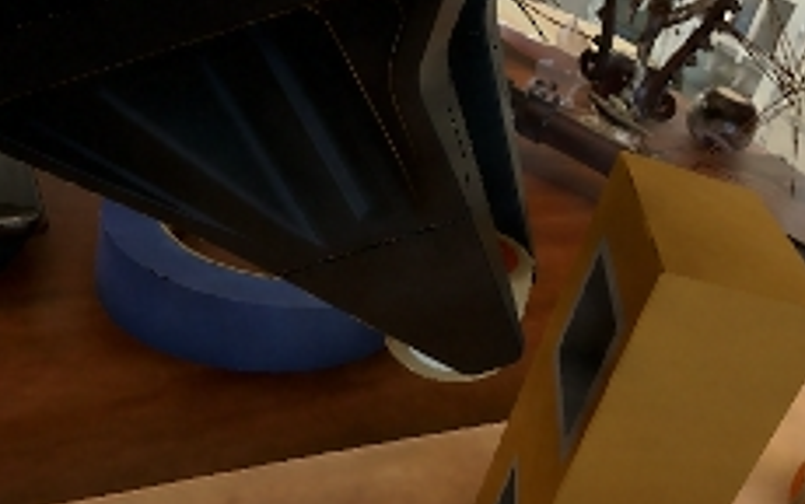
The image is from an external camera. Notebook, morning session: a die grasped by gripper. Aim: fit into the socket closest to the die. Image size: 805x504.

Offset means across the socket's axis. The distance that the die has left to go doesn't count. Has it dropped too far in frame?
No

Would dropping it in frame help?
Yes

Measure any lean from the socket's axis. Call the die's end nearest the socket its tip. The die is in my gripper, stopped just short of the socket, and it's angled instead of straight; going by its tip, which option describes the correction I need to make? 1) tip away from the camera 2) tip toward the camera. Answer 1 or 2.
1
